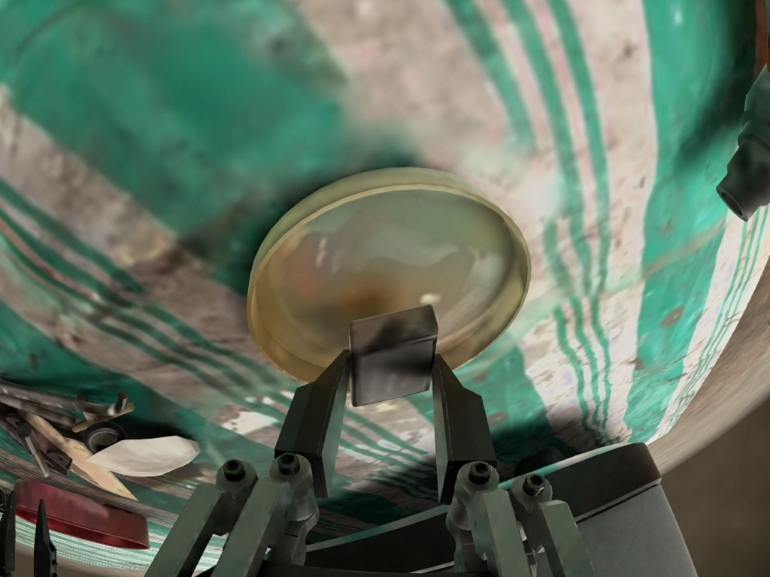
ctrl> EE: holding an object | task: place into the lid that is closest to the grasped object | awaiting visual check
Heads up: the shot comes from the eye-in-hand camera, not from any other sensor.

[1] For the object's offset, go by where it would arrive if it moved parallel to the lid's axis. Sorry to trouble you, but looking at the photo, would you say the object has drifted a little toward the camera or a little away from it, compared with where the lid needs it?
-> away

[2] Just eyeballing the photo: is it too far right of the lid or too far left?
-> It's too far left.

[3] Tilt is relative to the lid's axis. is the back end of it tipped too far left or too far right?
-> left

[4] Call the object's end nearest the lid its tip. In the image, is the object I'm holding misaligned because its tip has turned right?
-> Yes

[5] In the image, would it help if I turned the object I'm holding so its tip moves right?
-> No
